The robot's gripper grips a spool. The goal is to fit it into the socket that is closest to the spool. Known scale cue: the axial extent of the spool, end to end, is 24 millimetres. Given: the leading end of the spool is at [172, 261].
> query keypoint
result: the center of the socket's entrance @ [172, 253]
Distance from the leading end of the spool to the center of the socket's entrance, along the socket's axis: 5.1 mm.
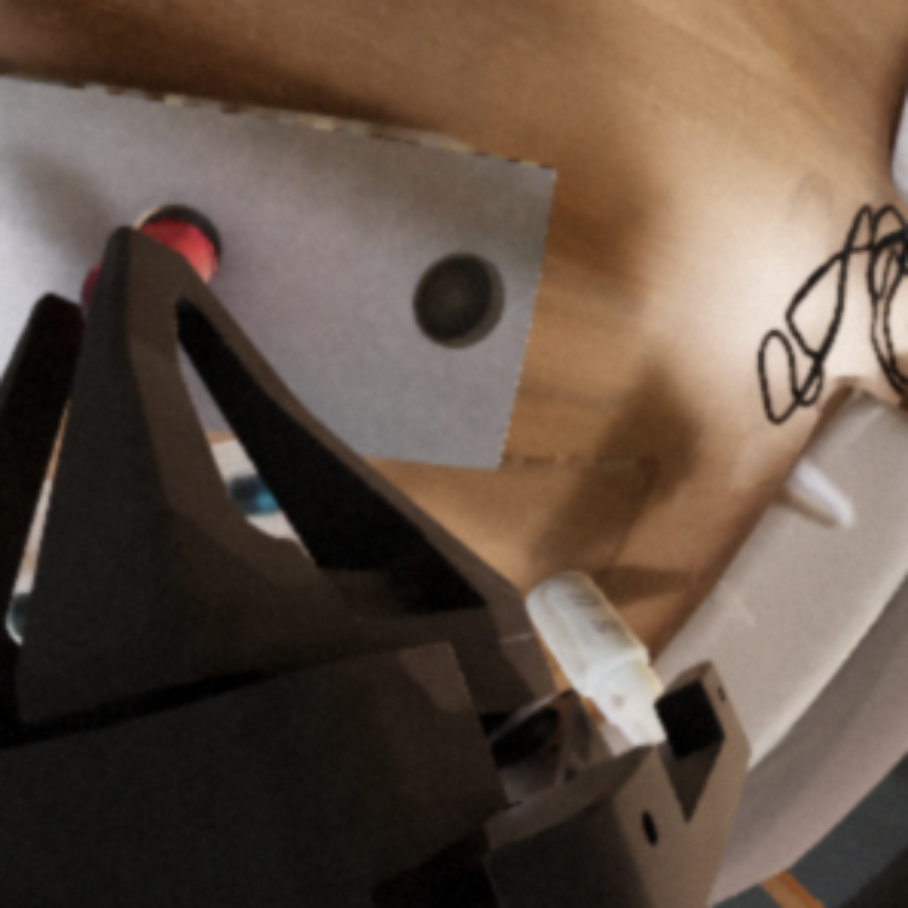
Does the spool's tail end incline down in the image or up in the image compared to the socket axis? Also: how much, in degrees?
Hard to tell from this view: somewhere between 33° up and 24° down. A closer look or another angle would help.
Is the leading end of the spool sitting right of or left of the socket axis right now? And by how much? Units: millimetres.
Right, 0.7 mm
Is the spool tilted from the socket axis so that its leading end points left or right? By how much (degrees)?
Hard to tell from this view: somewhere between 9° left and 48° right. I'd look again from closer, or from another side.
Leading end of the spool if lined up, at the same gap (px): [168, 254]
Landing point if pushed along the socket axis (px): [175, 259]
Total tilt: 19°
